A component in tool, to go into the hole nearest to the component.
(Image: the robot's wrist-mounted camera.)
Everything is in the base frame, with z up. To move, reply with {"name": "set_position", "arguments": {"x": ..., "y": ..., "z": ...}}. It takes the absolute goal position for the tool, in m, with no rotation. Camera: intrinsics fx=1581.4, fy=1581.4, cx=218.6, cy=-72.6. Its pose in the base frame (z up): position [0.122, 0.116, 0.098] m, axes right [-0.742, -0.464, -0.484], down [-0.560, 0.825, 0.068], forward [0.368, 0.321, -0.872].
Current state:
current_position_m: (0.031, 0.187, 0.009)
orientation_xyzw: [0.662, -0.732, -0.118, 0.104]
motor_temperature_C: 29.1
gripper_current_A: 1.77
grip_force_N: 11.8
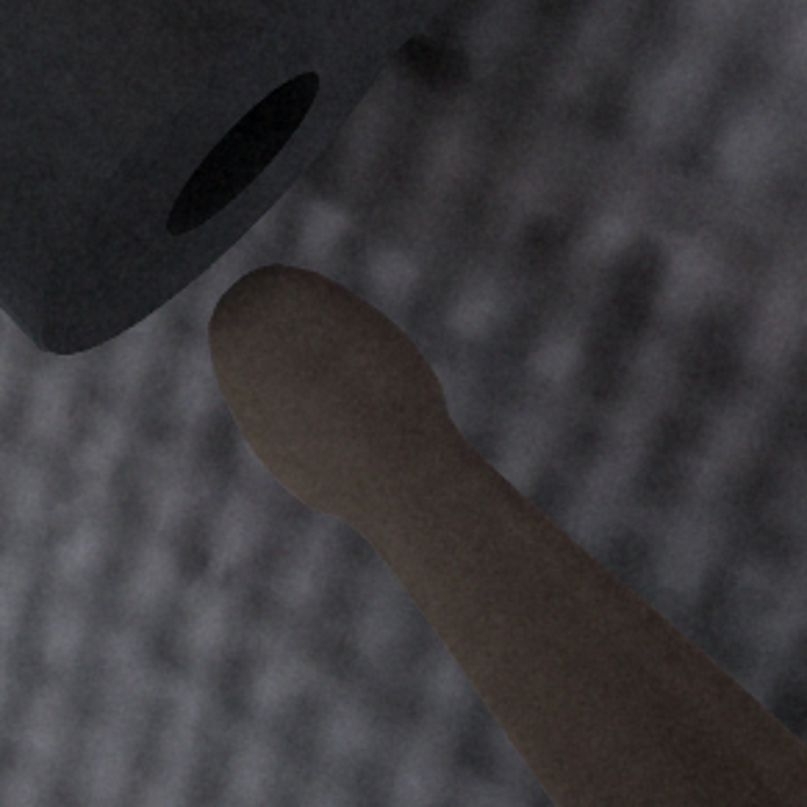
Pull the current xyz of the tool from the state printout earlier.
(0.031, 0.187, 0.009)
